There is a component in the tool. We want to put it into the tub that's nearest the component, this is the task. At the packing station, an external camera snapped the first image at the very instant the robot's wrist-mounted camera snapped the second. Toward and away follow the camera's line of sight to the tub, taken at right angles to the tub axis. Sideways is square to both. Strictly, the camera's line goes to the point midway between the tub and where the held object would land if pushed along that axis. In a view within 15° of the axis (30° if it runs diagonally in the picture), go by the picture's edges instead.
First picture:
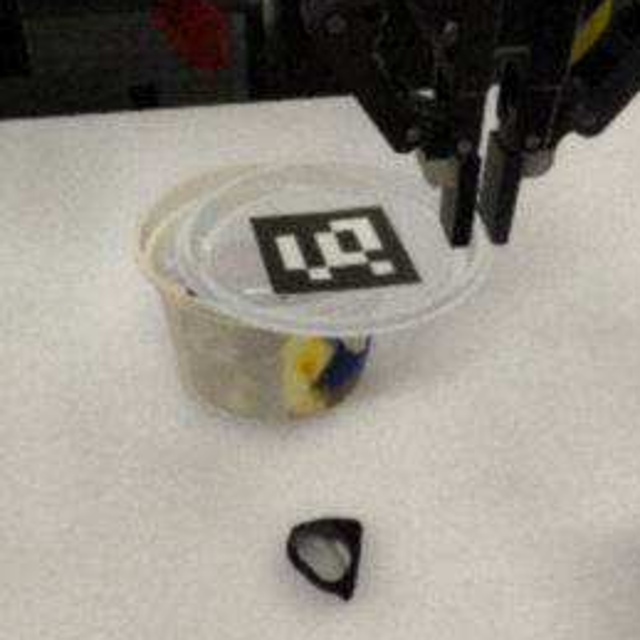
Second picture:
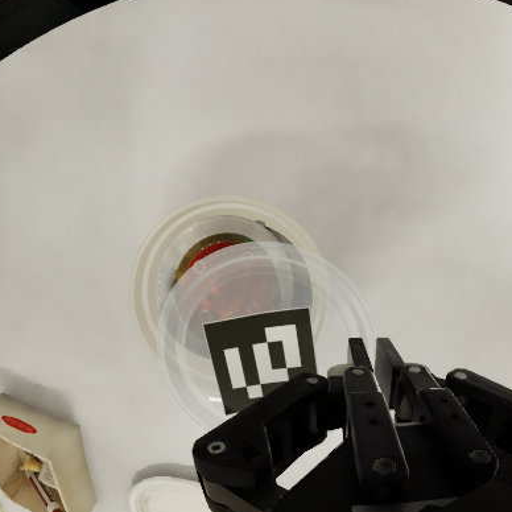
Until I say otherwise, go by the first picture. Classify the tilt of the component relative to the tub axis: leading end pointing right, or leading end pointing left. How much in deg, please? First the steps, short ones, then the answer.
Leading end at [330, 255]
10 mm back along its center line: [331, 232]
If it were straight, that would be at [331, 232]
The difference has a component of 0.0 px left
At about 2.63 px/mm, that's 0.0 / 2.63 = 0.0 mm
Its tail end leans asin(0.0 / 10) = 0° that way
=> 0 degrees
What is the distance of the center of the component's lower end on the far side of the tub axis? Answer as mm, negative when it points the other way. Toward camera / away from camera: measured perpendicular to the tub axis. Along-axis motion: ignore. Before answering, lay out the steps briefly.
The first picture: leading end at [330, 255], tub at [270, 227]
The second picture: leading end at [265, 354], tub at [223, 304]
Let g be the gap along the axis, d the offset away from the first picture's camera, and s the offset to the right in the first picture
s ≈ 24.3 mm
In the first picture it looks -11.1 mm out along the axis: 0.85 g + 0.53 d - 0.02 s = -11.1
In the second picture it looks 5.0 mm out along the axis: 0.35 g - 0.72 d - 0.6 s = 5.0
Solving: g = 3.4 mm, d = -25.5 mm
=> -25.5
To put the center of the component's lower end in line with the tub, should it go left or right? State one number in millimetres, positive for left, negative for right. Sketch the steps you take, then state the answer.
Leading end at [330, 255], tub at [270, 227]
Gap along the axis ≈ 3.5 mm
Pushed straight in, it lands at [330, 262]
Its miss has a component of 60.3 px right
Scale that way ≈ 2.48 px/mm
Offset = 60.3 / 2.48 = 24.3 mm
=> 24.3
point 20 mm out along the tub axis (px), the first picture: [269, 184]
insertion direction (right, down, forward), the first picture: [0.06, 0.71, 0.70]
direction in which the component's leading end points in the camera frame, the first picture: [0.06, 0.72, 0.69]
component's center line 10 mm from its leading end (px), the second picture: [263, 362]
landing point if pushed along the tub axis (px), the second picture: [265, 351]
